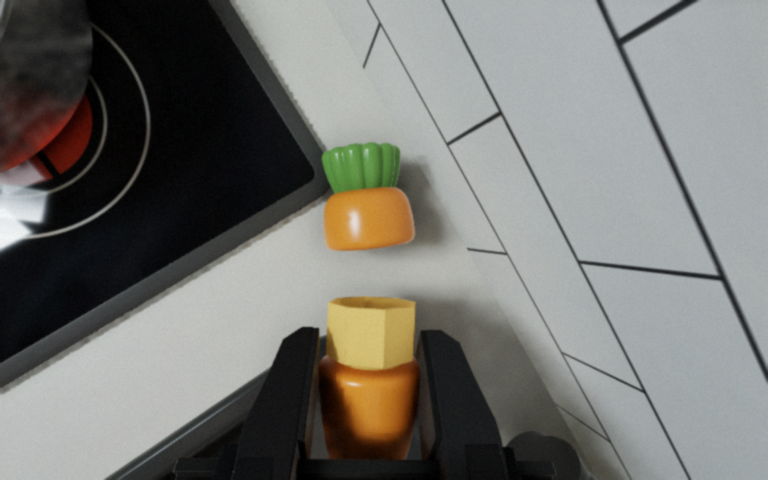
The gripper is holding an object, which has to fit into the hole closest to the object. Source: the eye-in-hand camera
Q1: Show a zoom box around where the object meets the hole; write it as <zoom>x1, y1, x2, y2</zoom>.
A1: <zoom>200, 130, 550, 480</zoom>
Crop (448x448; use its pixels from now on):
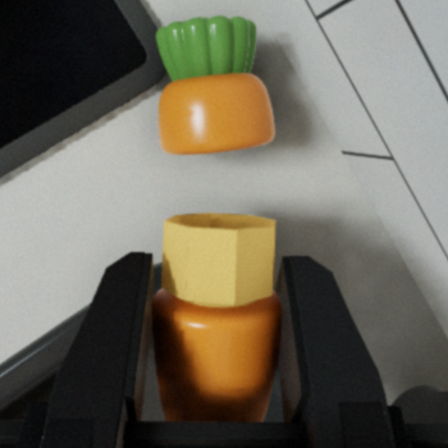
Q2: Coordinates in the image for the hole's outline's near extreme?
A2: (219, 152)
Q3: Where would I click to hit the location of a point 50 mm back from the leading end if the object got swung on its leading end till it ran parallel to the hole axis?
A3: (241, 393)
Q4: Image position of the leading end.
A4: (221, 220)
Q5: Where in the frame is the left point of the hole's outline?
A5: (170, 153)
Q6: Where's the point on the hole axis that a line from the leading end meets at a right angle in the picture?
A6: (225, 202)
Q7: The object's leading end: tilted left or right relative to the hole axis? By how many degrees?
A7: right, 9°
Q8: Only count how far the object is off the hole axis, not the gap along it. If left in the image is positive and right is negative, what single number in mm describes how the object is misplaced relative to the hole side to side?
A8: +2 mm
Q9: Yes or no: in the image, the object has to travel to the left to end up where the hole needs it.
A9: No
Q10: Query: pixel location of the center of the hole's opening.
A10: (218, 147)
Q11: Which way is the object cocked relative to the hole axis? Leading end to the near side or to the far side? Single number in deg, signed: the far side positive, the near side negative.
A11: 5
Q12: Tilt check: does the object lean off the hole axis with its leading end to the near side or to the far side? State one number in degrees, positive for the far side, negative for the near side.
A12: 5
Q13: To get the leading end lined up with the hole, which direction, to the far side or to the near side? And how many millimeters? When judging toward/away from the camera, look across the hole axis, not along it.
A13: Can't tell exactly from this view: somewhere between 19 mm to the far side and 40 mm to the far side. A closer look or another angle would help.
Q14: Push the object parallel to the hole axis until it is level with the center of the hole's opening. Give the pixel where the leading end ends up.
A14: (214, 155)
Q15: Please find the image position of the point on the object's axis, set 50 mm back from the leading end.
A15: (214, 405)
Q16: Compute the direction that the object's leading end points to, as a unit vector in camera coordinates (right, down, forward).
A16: [0.04, -1.00, 0.03]
